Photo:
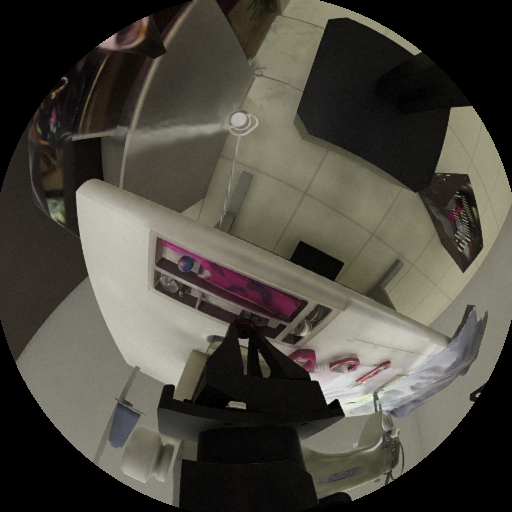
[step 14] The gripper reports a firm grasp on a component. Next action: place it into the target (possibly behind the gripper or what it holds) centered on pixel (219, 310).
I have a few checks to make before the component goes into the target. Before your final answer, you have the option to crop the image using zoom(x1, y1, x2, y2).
zoom(170, 250, 320, 400)
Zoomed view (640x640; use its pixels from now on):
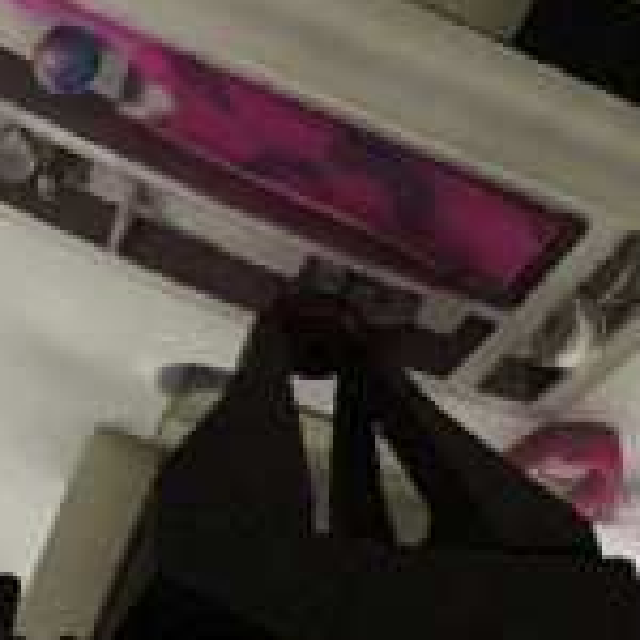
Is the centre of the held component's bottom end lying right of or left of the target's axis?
right
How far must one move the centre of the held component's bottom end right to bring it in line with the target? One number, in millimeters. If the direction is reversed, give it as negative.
-26.0
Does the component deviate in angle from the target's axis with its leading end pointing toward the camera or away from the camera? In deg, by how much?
10.5 degrees away
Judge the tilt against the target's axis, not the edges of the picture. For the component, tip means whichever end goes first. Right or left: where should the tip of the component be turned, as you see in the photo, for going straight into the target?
right
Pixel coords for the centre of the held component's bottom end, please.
(314, 321)
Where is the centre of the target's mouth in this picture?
(212, 257)
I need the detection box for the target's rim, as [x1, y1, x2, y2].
[114, 179, 324, 324]
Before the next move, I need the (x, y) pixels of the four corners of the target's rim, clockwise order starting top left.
(136, 179), (324, 258), (282, 324), (114, 254)
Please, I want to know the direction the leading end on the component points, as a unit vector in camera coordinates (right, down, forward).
[-0.05, -0.40, 0.92]
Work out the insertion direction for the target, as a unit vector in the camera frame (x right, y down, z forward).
[0.13, -0.51, 0.85]
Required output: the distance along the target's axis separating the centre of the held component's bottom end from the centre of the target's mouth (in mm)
9.7
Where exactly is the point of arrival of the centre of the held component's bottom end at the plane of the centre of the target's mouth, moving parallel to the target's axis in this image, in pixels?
(322, 288)
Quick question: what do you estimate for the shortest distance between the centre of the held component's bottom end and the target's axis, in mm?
26.0
